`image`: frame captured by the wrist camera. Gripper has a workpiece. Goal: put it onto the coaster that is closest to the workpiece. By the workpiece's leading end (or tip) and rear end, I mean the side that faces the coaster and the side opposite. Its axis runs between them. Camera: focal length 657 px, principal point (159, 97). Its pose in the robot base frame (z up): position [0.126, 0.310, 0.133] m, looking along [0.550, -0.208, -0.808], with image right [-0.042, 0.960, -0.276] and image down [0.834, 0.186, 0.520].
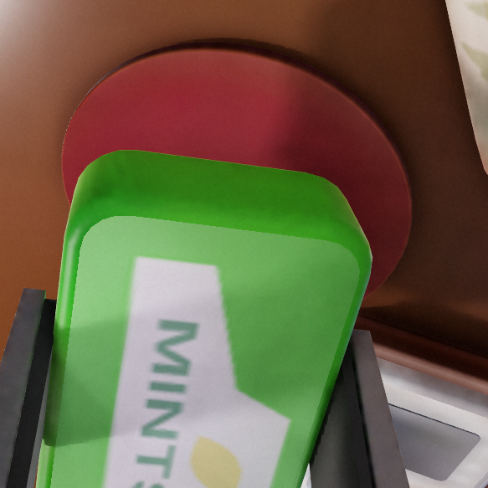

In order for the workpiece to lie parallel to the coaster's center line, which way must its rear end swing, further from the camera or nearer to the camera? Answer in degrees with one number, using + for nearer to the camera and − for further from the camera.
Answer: -14
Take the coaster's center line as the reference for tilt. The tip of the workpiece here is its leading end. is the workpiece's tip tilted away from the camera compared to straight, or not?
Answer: yes
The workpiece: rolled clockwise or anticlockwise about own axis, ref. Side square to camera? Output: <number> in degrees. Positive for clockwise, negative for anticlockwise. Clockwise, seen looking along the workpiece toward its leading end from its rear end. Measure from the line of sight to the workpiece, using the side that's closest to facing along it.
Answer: 12
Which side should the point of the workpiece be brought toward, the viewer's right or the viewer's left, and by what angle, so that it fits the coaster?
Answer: The viewer's right, 14°
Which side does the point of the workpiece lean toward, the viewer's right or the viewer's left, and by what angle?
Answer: The viewer's left, 14°
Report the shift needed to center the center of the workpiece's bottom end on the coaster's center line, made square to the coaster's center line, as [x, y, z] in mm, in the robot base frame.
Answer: [-0.1, 0.3, 0.0]
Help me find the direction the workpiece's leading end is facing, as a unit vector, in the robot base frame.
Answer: [0.20, -0.27, -0.94]
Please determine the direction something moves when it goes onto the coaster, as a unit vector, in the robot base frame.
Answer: [0.00, 0.00, -1.00]
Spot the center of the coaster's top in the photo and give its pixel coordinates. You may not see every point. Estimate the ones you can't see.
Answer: (224, 205)
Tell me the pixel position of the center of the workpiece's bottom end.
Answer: (184, 332)
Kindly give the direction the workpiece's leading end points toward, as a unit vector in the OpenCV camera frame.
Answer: [0.00, -0.38, 0.93]
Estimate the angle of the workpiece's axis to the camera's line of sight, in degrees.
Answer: 42
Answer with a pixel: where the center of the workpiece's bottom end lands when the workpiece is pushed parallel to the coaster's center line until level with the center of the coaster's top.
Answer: (222, 205)
